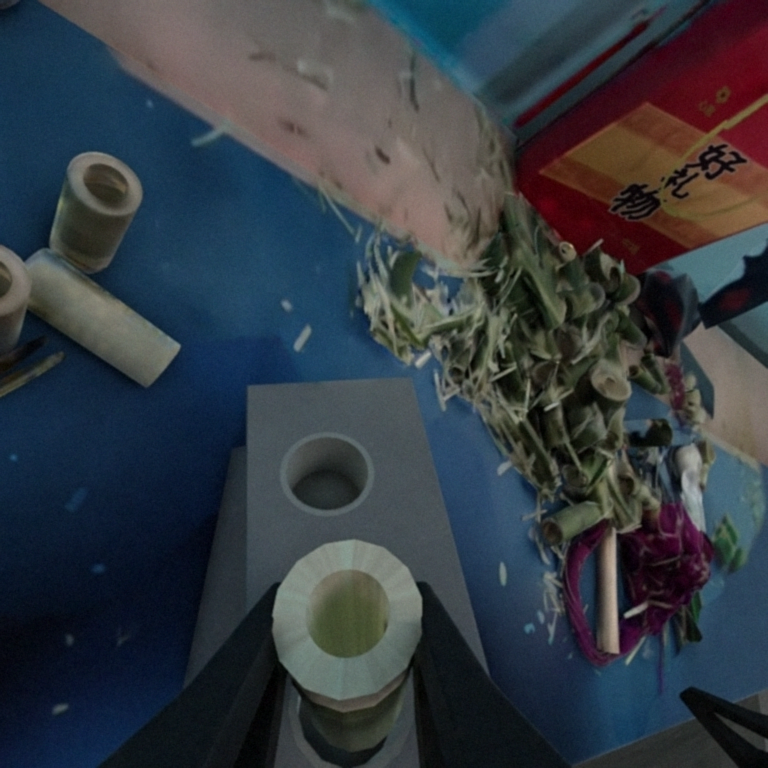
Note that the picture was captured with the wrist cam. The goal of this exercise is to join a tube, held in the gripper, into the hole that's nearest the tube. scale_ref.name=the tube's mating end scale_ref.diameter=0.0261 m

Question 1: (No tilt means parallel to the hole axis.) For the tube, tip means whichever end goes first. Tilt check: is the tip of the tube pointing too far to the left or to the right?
right
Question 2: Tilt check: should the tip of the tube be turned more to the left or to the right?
left
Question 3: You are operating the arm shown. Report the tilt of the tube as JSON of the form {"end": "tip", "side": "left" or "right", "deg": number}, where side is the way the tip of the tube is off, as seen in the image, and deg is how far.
{"end": "tip", "side": "right", "deg": 6}
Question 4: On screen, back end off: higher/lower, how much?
Higher, 5°
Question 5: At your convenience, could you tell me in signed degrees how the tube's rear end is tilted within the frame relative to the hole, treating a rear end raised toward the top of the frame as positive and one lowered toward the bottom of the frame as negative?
+5°
